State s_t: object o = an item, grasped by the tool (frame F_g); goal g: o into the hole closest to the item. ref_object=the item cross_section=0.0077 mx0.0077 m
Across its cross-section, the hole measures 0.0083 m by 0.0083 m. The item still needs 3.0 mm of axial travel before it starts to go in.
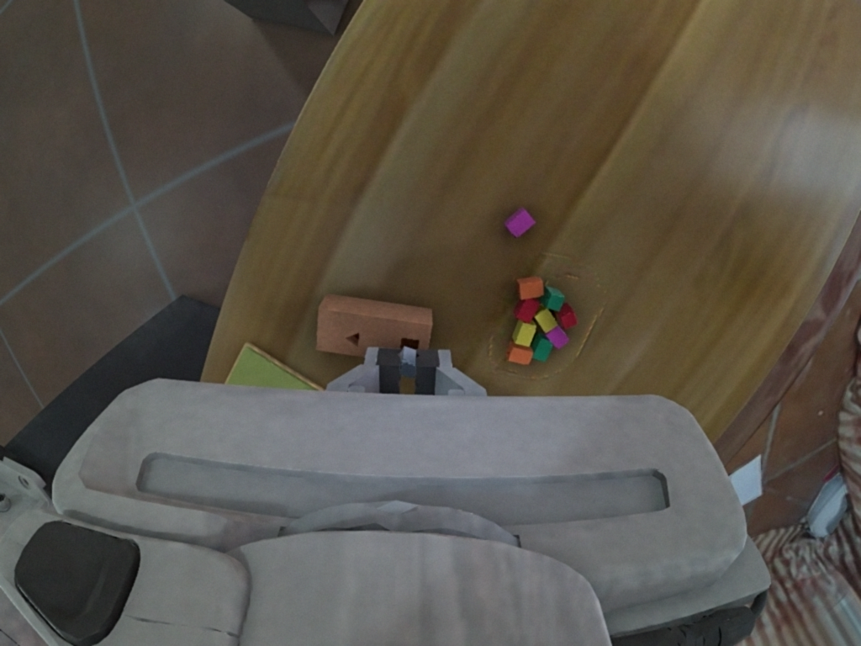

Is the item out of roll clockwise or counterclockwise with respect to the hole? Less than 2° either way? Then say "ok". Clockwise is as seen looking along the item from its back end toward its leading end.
clockwise

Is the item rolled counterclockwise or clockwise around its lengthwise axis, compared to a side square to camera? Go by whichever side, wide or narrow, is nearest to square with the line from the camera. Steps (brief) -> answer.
Across its leading end, its midline runs from (401, 352) to (417, 357)
Square to the camera, that would run from (400, 354) to (417, 355)
So it's rolled about 18° clockwise
Answer: clockwise

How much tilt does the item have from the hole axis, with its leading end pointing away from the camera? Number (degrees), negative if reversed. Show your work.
If it were straight, the item would be seen about 28° from end-on
It's seen about 36° from end-on
Its back end leans 36 - 28 = 8° away from the camera, so its leading end points toward the camera
Answer: -8

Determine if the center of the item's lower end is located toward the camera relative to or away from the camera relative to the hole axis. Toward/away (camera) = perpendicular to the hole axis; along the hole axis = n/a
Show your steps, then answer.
Leading end at (409, 355), hole at (409, 347)
Gap along the axis ≈ 3.0 mm
Pushed straight in, it lands at (409, 351)
Its miss has a component of 4.5 px away from the camera
Scale that way ≈ 1.97 px/mm
Offset = 4.5 / 1.97 = 2.3 mm
Answer: away

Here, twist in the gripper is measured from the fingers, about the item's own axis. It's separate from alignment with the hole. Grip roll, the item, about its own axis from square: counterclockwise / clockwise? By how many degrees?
clockwise, 19°
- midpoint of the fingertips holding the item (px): (408, 361)
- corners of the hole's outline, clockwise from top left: (401, 337), (420, 340), (417, 356), (399, 354)
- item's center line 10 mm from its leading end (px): (408, 368)
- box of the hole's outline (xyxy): [399, 337, 420, 356]
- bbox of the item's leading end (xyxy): [398, 345, 420, 363]
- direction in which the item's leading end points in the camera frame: [-0.01, -0.53, 0.85]
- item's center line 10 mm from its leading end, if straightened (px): (408, 365)
